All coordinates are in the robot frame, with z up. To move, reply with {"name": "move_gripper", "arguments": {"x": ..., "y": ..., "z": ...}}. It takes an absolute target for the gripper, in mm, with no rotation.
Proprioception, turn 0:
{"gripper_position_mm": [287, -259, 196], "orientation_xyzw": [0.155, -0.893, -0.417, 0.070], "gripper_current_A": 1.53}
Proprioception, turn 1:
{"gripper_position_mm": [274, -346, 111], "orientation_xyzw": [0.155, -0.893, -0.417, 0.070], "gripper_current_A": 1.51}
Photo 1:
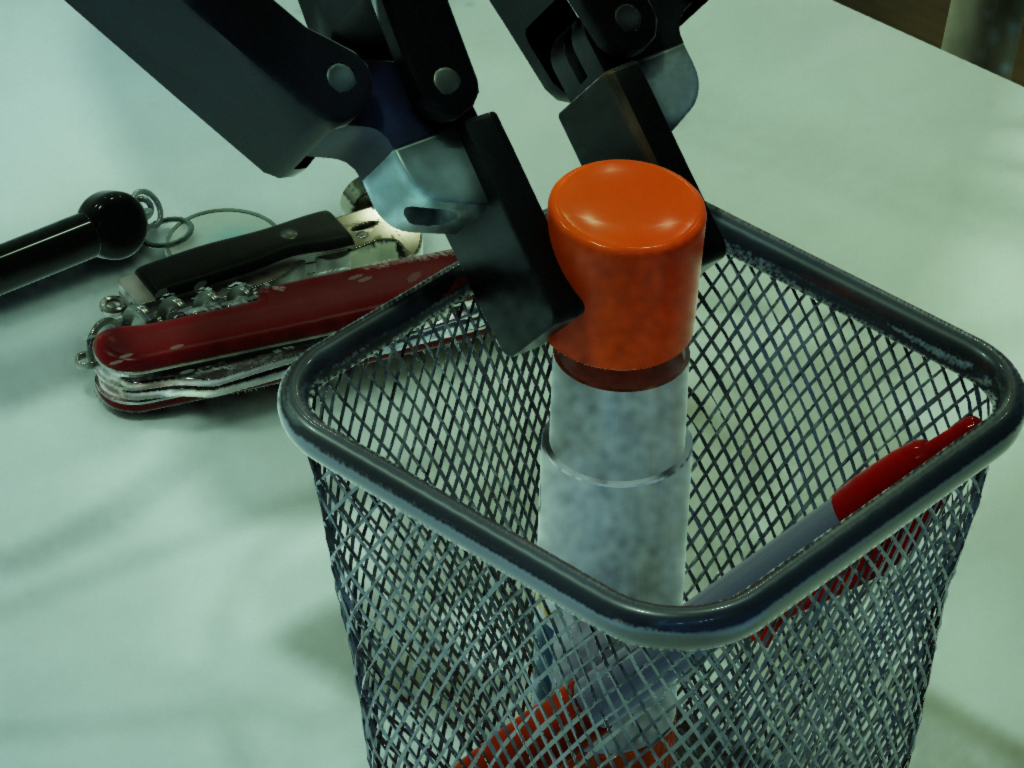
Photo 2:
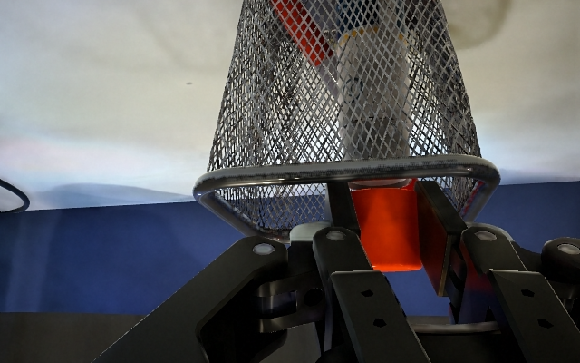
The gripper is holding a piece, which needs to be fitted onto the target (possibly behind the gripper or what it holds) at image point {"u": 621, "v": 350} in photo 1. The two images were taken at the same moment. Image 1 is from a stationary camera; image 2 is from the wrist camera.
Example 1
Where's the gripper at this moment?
[274, -346, 111]
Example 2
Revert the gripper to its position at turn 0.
{"name": "move_gripper", "arguments": {"x": 287, "y": -259, "z": 196}}
